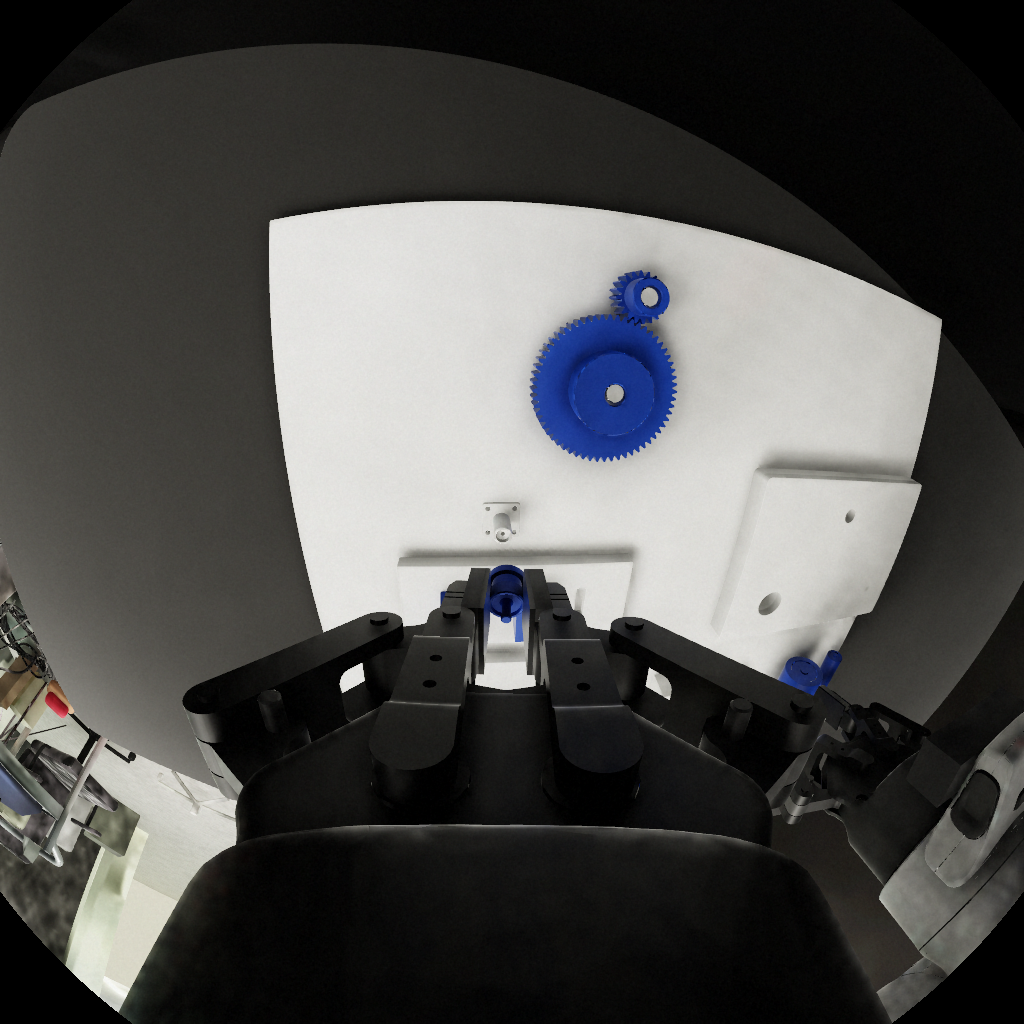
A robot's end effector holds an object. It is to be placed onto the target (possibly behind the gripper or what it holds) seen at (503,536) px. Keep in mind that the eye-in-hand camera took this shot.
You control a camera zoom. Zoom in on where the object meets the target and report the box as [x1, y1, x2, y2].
[430, 500, 590, 660]
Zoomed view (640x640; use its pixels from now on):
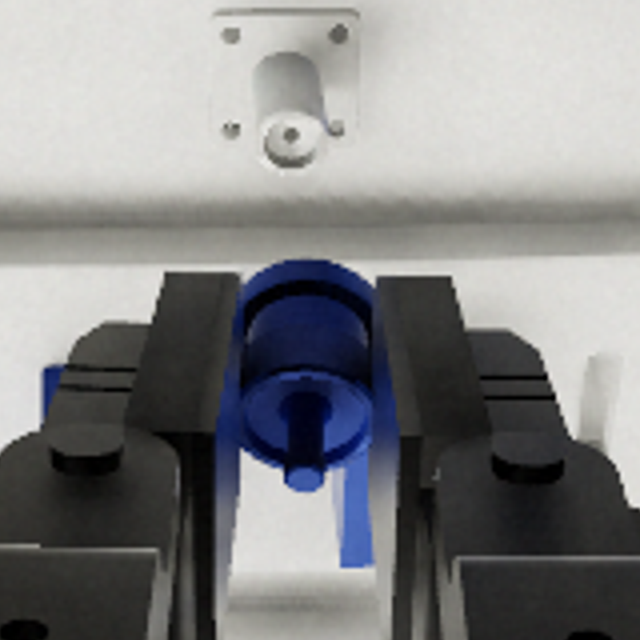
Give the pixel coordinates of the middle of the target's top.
[292, 144]
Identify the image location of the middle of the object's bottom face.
[307, 315]
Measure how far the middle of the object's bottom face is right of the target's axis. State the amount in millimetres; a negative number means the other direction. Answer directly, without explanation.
-0.6
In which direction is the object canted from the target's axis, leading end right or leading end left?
right
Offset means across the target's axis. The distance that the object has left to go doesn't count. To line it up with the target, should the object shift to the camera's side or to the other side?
the camera's side
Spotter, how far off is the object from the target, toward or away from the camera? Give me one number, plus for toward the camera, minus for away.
-2.5 mm
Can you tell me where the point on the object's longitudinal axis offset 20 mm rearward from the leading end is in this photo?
[304, 461]
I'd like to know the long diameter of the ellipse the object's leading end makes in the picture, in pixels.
152 px
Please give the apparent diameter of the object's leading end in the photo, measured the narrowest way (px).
117 px
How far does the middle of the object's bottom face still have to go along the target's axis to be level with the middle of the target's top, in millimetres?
29.0 mm
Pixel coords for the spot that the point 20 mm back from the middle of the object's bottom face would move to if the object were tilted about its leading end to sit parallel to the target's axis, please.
[323, 446]
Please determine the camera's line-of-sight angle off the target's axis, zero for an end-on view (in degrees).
29°
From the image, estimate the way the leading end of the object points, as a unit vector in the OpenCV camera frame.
[0.00, -0.51, 0.86]
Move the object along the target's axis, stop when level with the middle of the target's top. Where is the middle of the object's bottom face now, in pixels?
[289, 164]
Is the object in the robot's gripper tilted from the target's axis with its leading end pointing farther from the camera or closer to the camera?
closer
